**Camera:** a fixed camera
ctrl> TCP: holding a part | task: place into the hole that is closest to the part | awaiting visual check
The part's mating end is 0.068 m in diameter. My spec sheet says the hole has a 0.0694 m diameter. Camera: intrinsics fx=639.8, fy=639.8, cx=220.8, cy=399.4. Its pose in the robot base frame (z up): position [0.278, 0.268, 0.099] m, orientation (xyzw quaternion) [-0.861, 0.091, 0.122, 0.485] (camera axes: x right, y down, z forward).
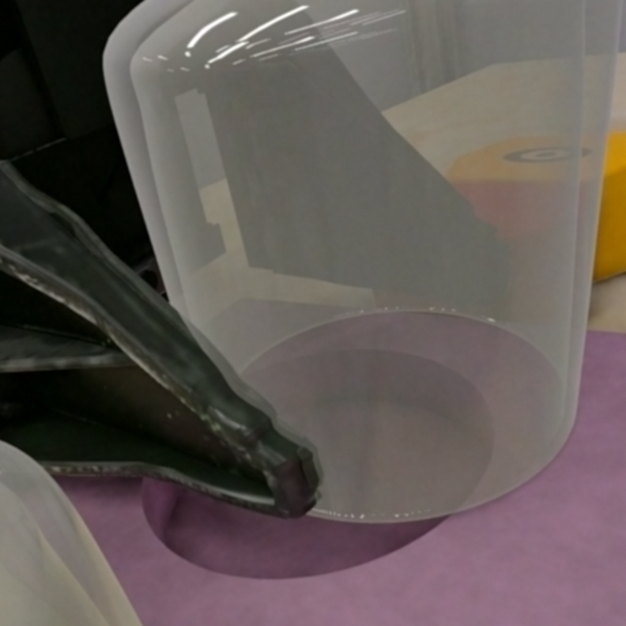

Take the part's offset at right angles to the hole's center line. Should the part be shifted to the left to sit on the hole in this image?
Yes
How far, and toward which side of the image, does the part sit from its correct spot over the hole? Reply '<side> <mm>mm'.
right 16.2mm
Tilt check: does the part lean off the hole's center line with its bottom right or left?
Left
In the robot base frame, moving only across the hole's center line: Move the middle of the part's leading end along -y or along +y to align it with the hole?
-y
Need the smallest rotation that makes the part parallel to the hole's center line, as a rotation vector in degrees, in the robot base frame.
[-4, -4, 0]
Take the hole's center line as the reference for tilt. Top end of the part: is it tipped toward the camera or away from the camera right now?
toward
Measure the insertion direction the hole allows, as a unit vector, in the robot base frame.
[0.00, 0.00, -1.00]
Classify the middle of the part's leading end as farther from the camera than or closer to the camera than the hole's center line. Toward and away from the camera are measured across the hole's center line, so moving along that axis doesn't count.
Farther
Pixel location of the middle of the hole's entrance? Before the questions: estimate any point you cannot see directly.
[305, 441]
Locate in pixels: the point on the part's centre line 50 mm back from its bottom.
[352, 132]
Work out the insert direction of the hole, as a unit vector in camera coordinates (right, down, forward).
[0.30, 0.81, 0.50]
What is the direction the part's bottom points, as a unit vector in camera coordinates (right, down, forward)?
[0.22, 0.80, 0.56]
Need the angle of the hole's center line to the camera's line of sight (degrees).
54°
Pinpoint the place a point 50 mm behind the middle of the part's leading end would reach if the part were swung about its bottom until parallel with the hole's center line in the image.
[324, 135]
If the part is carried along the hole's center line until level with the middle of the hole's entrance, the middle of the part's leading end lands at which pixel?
[382, 411]
